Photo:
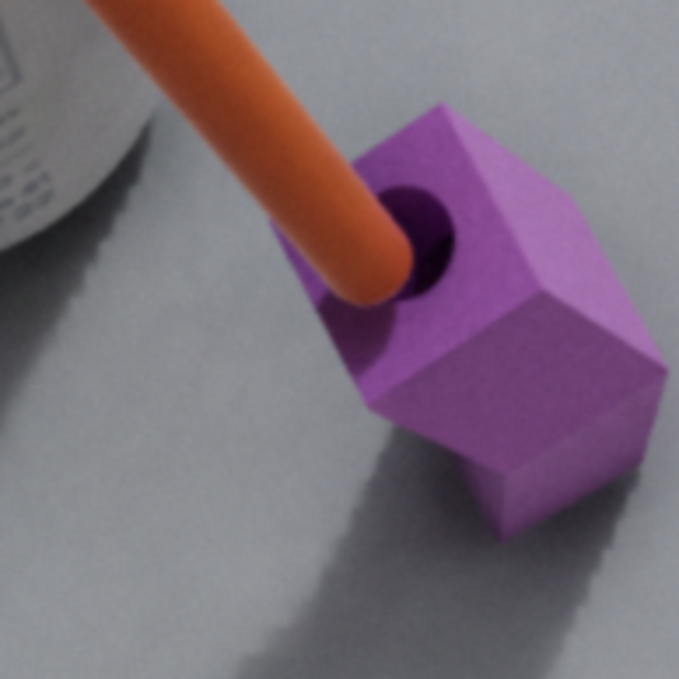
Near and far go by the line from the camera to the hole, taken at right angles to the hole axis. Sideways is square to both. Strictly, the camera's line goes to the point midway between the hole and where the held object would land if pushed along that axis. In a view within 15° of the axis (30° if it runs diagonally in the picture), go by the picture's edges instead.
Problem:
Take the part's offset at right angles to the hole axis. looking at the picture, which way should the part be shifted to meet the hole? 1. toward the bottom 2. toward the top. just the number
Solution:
2
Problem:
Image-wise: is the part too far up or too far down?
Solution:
Too far down
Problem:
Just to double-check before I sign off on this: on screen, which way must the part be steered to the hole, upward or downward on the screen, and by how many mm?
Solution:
Upward, 3.0 mm
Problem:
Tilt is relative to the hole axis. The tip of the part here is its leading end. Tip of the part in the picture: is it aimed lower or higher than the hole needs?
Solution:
lower
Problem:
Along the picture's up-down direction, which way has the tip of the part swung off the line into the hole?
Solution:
Downward
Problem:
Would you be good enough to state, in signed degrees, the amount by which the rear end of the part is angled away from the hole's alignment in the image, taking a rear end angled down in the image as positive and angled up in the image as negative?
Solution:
-12°
